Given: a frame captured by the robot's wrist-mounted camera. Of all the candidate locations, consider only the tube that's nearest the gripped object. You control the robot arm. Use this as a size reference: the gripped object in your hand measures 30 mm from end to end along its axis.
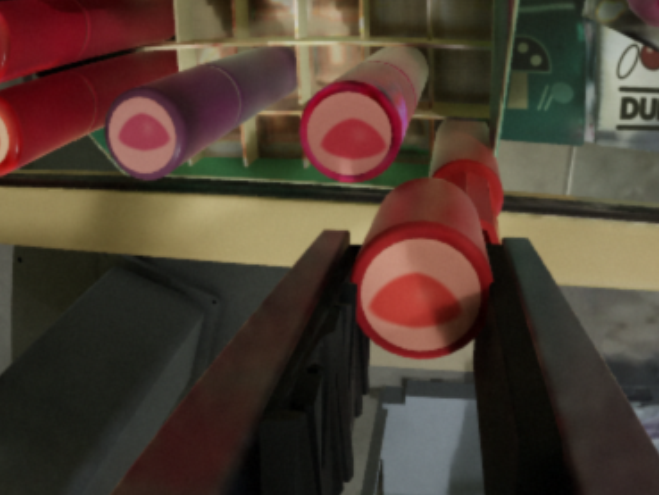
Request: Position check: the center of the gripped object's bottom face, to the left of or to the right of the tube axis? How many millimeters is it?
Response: left, 7 mm

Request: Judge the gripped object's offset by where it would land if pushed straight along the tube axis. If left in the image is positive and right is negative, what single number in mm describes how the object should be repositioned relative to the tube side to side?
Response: -7 mm

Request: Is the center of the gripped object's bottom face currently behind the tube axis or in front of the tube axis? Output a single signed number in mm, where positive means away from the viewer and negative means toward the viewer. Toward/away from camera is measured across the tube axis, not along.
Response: -6

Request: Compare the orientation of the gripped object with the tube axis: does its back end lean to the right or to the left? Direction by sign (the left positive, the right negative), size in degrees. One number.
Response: -1

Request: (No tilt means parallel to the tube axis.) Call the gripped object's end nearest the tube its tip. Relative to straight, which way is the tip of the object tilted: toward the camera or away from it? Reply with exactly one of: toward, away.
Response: away

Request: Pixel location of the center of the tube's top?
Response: [465, 248]

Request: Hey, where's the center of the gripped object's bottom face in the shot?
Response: [427, 228]

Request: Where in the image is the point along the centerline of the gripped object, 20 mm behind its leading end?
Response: [423, 268]

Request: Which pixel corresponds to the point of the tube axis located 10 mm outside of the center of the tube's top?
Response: [465, 273]

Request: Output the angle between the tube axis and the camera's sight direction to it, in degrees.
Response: 24°

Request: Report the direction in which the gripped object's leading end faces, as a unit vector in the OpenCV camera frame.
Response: [0.00, -0.30, 0.96]

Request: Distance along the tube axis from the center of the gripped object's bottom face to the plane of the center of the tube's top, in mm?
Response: 6 mm

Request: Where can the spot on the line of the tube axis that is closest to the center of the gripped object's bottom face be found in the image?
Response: [465, 264]

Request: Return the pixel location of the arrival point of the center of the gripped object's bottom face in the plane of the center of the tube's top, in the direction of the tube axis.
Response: [429, 214]

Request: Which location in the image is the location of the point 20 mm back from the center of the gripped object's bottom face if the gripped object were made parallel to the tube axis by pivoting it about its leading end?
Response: [419, 285]

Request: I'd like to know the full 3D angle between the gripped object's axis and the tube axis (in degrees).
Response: 7°
